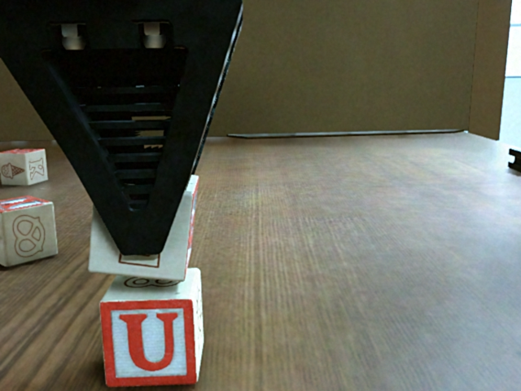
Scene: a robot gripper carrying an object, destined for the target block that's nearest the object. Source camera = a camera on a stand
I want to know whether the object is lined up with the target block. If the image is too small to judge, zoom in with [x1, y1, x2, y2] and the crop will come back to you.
[50, 170, 250, 370]
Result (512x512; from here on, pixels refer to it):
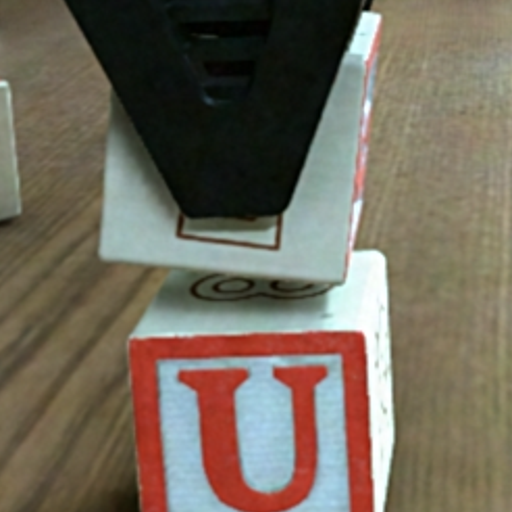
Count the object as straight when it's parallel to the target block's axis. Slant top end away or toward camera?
away
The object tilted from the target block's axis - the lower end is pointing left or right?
Left
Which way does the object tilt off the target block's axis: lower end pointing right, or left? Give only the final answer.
Left
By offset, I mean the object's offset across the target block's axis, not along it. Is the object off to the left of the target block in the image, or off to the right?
It's off to the left.
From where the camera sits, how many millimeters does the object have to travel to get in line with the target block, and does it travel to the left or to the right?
2.9 mm, to the right
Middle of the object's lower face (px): [238, 239]
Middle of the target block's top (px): [264, 289]
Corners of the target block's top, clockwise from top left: [173, 255], [384, 249], [367, 328], [124, 336]
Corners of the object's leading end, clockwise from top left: [145, 193], [360, 216], [344, 291], [96, 265]
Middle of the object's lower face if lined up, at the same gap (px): [260, 237]
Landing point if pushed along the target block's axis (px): [241, 290]
